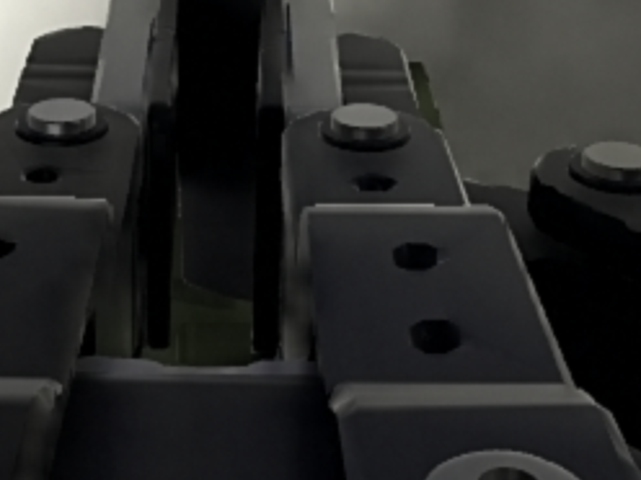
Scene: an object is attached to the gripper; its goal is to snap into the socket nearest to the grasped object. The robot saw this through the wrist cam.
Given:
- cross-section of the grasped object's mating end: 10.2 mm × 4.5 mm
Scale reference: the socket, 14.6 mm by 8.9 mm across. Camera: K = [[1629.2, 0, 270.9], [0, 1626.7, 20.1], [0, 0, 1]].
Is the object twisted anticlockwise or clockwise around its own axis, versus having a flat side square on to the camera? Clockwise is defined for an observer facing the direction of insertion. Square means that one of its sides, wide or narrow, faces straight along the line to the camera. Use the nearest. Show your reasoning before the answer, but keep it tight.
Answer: Across its leading end, its midline runs from (186, 283) to (269, 305)
Square to the camera, that would run from (180, 293) to (274, 295)
So it's rolled about 26° clockwise
So: Clockwise
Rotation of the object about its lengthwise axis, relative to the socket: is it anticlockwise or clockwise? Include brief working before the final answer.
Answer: Across its leading end, its midline runs from (186, 283) to (269, 305)
Matched to the socket, that would run from (180, 294) to (274, 294)
So it's rolled about 27° clockwise
So: Clockwise
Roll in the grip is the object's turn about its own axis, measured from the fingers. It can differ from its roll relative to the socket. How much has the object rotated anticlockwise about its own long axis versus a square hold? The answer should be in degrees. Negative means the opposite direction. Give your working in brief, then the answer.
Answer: Across its leading end, its midline runs from (186, 283) to (269, 305)
Square in the fingers, that would run from (180, 293) to (274, 295)
So it's rolled about 26° clockwise
So: -26
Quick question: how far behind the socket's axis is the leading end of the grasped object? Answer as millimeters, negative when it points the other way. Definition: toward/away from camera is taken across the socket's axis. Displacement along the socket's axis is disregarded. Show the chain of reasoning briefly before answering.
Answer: Leading end at (227, 294), socket at (247, 344)
Gap along the axis ≈ 1.6 mm
Pushed straight in, it lands at (227, 307)
Its miss has a component of 36.6 px away from the viewer
Scale that way ≈ 5.06 px/mm
Offset = 36.6 / 5.06 = 7.2 mm
So: 7.2
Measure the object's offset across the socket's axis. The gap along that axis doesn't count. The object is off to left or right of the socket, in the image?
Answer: Left
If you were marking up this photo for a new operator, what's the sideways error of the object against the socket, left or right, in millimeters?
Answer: Left, 2.3 mm
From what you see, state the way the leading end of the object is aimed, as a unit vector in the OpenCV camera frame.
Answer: [-0.03, 0.93, 0.36]
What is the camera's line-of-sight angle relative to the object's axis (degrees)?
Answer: 59
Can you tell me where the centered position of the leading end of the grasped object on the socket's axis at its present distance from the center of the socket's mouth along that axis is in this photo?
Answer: (248, 331)
